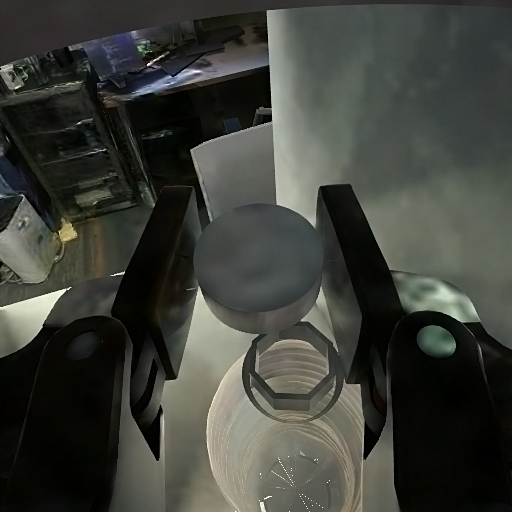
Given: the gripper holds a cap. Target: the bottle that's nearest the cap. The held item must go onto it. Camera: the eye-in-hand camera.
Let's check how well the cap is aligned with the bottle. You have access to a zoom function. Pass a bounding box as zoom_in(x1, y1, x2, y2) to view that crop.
zoom_in(170, 200, 430, 460)
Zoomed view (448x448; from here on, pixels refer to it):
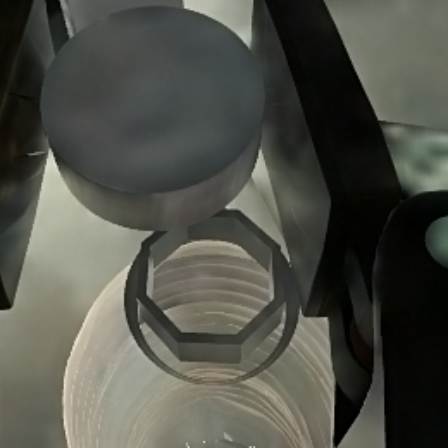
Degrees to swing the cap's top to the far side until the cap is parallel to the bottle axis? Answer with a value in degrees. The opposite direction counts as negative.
7
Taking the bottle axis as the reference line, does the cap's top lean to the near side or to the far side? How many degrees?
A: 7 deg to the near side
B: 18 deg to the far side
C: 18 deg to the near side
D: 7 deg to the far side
A
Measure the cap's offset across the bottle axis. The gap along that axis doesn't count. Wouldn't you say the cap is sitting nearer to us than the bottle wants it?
No
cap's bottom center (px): [156, 134]
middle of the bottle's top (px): [209, 271]
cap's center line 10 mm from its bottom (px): [151, 94]
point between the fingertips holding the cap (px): [152, 29]
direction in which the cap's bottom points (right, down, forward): [0.07, 0.55, 0.84]
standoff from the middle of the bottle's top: 19.1 mm
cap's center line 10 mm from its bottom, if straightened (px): [150, 86]
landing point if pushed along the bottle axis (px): [165, 207]
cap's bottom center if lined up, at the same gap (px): [207, 203]
